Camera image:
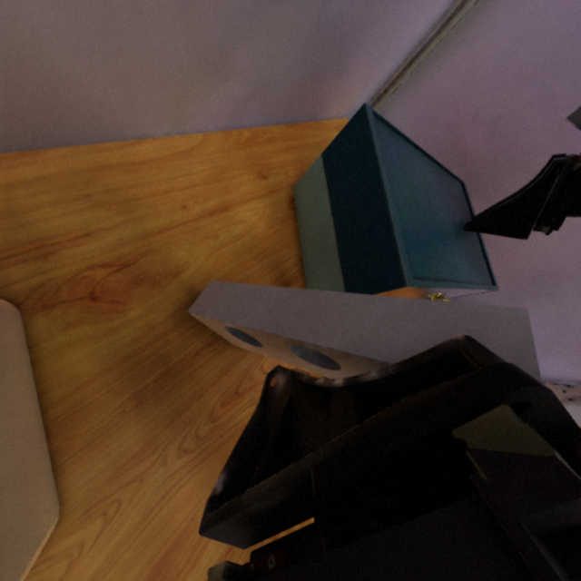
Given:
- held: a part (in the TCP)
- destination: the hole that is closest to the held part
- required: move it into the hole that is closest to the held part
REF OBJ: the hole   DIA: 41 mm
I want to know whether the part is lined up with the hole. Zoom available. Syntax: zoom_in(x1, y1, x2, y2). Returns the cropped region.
zoom_in(270, 310, 370, 410)
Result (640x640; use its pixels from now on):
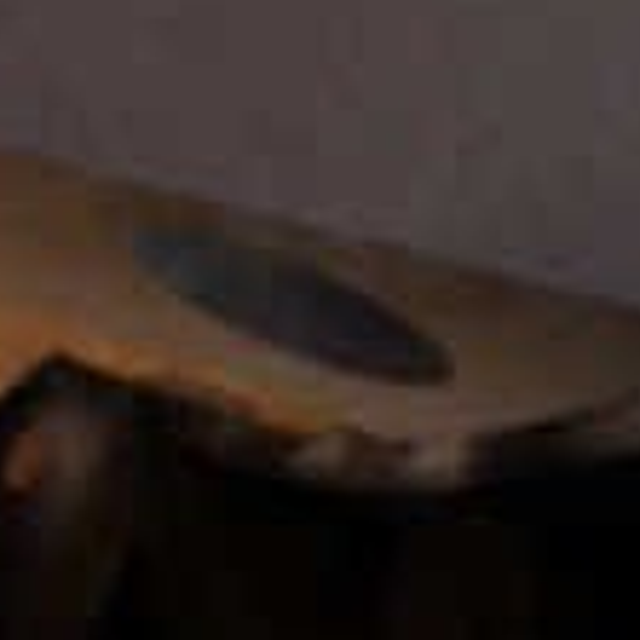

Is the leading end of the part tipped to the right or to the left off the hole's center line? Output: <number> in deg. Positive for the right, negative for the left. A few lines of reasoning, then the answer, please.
Leading end at (245,399)
10 mm back along its center line: (199,485)
If it were straight, that would be at (212,492)
The difference has a component of 14.0 px to the left
At about 9.6 px/mm, that's 14.0 / 9.6 = 1.5 mm
Its tail end leans asin(1.5 / 10) = 9° that way, so its leading end points to the right
So: +9

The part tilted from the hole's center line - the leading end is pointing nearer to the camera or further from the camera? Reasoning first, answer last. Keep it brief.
If it were straight, the part would be seen about 80° from end-on
It's seen about 85° from end-on
Its tail end leans 85 - 80 = 5° further from the camera, so its leading end points nearer to the camera
So: Nearer

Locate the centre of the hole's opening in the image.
(282,309)

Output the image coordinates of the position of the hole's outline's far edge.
(269,345)

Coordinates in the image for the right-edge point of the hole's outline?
(453,381)

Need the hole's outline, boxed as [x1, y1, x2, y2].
[122, 225, 456, 387]

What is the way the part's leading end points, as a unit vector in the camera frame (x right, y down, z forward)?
[0.52, -0.77, 0.37]

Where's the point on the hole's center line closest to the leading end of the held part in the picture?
(247,407)
